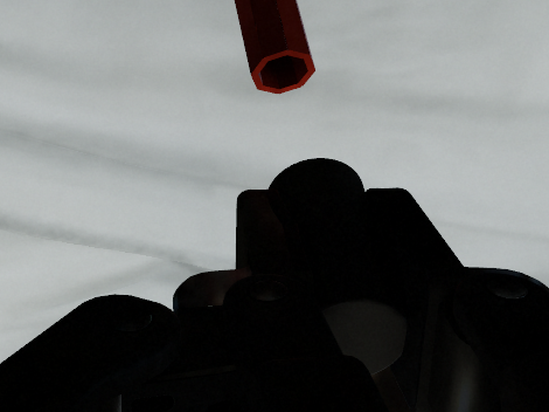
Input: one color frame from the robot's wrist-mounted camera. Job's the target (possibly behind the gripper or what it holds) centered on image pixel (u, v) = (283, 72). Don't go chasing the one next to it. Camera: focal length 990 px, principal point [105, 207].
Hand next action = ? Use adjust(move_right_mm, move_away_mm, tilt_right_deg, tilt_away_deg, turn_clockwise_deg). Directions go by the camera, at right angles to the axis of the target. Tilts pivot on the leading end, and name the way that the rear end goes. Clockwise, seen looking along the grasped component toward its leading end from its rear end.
adjust(-0.1, 4.2, 0, 18, 0)

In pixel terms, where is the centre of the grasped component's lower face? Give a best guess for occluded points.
[314, 196]

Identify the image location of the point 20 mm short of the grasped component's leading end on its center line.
[334, 273]

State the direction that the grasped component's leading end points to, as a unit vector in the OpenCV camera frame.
[0.01, -0.62, 0.79]

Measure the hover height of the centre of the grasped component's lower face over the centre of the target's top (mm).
32.5

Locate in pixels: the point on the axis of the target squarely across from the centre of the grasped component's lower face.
[316, 209]

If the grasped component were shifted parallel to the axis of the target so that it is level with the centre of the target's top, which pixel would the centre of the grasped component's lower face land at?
[280, 58]

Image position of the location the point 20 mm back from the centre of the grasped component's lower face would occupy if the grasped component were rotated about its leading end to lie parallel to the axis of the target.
[339, 297]
